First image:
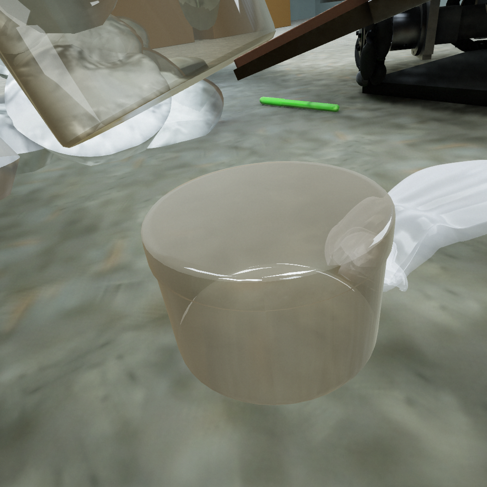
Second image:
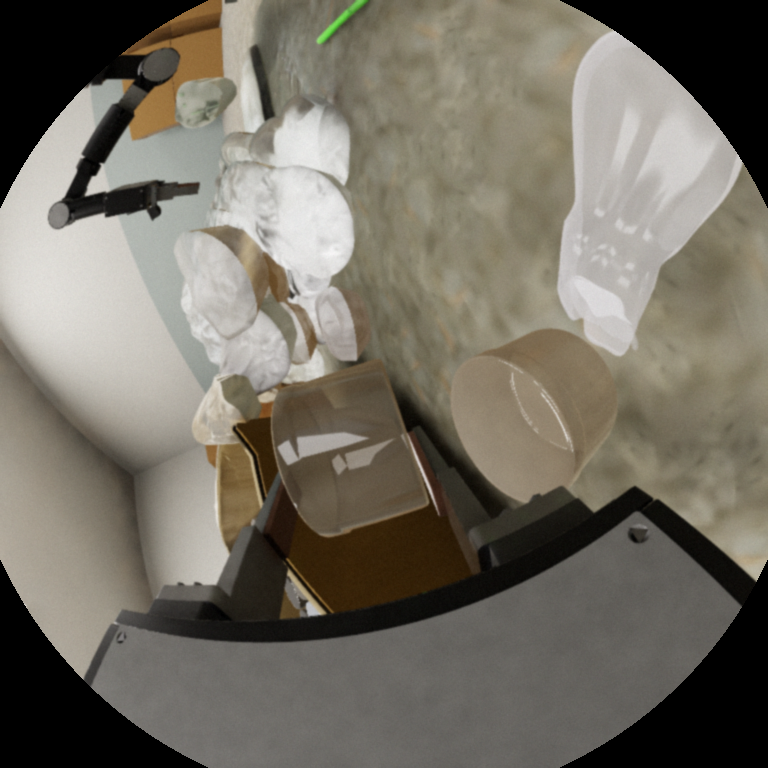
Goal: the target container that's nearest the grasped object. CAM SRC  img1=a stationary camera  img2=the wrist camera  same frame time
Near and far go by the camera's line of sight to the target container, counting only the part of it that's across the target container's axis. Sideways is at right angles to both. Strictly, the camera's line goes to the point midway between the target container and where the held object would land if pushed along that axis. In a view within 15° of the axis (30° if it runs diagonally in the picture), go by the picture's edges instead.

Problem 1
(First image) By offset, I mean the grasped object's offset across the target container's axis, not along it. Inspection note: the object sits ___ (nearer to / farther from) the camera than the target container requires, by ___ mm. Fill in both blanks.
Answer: Farther from, 27.4 mm
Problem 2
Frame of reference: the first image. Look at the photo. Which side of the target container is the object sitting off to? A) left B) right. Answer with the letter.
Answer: A
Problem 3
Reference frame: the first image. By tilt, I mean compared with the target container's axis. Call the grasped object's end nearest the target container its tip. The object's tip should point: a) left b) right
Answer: a
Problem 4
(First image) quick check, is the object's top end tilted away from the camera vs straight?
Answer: yes
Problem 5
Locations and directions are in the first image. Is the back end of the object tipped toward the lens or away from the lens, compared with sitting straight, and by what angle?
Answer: Away from the lens, 9°
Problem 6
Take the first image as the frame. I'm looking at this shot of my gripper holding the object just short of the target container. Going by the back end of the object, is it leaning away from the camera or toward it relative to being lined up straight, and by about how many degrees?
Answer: Away from the camera, 9°
